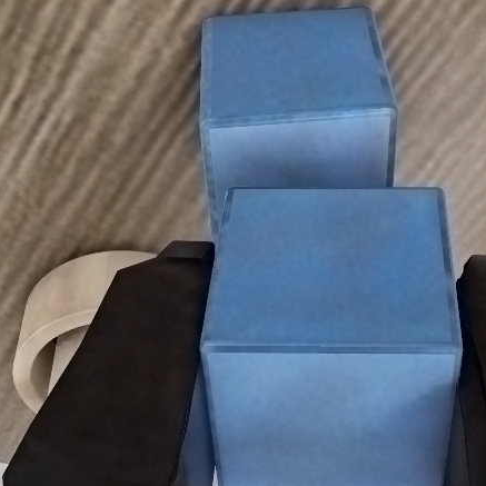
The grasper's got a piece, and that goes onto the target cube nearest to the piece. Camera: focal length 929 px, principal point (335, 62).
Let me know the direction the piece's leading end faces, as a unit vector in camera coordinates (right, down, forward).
[0.02, -0.57, 0.82]

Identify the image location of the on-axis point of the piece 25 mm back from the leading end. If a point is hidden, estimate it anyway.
(331, 415)

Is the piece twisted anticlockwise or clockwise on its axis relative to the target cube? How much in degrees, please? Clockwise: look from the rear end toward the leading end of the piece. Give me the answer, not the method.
0°

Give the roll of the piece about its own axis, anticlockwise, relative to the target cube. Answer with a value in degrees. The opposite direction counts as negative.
0

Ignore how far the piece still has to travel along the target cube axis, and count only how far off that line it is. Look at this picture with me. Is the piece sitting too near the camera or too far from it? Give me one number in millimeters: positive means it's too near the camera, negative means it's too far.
-2 mm

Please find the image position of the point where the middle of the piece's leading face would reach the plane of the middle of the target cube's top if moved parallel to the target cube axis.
(327, 200)

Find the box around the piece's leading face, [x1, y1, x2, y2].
[225, 182, 445, 331]

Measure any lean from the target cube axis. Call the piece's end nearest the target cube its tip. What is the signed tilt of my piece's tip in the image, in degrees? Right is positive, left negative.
7°

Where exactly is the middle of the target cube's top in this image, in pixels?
(302, 193)

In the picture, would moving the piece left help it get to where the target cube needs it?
Yes

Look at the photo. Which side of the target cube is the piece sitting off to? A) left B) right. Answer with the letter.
B

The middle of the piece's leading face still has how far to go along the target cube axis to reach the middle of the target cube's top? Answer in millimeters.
13 mm

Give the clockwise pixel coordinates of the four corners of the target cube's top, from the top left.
(197, 121), (400, 108), (392, 256), (214, 269)

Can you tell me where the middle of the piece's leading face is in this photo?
(335, 261)
